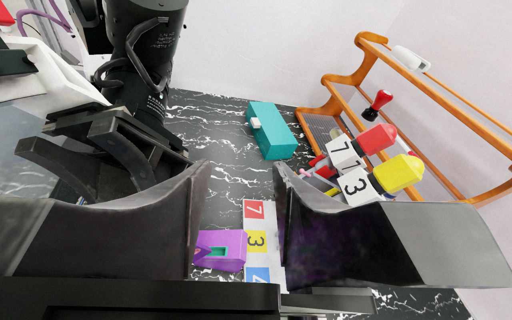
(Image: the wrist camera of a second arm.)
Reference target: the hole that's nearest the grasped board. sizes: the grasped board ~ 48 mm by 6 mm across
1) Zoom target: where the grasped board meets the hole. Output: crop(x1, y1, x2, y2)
crop(160, 210, 260, 310)
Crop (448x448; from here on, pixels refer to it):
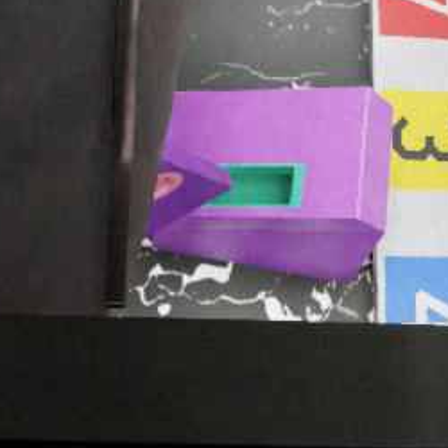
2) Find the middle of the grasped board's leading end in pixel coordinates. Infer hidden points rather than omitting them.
(161, 218)
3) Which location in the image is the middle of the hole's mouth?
(219, 185)
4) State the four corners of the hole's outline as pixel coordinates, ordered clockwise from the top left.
(152, 166), (294, 166), (290, 204), (145, 203)
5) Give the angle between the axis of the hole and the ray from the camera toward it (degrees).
29
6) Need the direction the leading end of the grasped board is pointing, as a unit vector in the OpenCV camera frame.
[0.26, 0.54, 0.80]
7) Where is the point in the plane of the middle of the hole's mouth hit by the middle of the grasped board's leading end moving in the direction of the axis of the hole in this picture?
(213, 233)
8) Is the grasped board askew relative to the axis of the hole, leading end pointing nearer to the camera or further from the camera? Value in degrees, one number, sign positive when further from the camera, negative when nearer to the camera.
0
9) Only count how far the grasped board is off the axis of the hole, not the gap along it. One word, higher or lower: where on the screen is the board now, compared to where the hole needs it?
lower
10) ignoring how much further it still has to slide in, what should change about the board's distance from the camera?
make it farther
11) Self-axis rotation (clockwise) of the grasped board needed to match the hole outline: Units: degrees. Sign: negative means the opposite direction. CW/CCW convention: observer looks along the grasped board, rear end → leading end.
28
